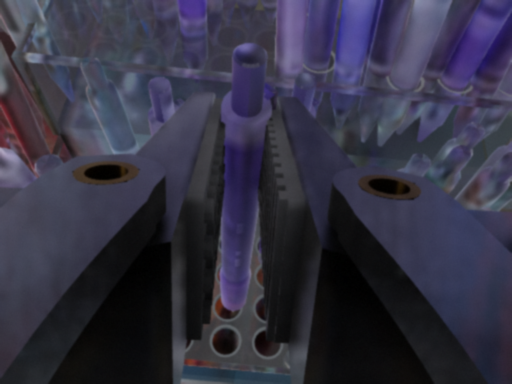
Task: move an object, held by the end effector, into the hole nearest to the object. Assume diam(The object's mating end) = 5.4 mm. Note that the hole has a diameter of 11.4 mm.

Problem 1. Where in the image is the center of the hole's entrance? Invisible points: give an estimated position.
(227, 306)

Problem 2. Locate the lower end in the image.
(232, 309)

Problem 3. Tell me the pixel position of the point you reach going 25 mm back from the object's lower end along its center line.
(234, 291)

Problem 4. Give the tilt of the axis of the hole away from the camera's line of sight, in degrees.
14.9°

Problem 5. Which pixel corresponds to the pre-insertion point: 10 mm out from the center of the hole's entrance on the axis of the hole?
(227, 299)

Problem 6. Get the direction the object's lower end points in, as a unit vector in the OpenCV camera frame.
[-0.06, 0.52, 0.85]

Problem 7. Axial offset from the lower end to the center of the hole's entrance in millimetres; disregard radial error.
Unclear when looking along the axis: roughly 0 to 7 mm. A side view would settle it.

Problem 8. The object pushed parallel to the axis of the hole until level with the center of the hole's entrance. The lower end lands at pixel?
(232, 311)

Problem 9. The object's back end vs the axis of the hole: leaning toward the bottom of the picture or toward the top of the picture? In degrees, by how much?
up, 2.2°

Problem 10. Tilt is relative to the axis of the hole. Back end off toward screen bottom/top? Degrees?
Toward screen top, 2.2°

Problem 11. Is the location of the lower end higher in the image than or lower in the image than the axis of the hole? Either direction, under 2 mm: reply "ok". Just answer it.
lower

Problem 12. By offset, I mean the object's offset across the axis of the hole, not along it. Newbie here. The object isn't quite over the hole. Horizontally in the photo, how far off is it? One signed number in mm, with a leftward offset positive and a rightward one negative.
-2.3 mm
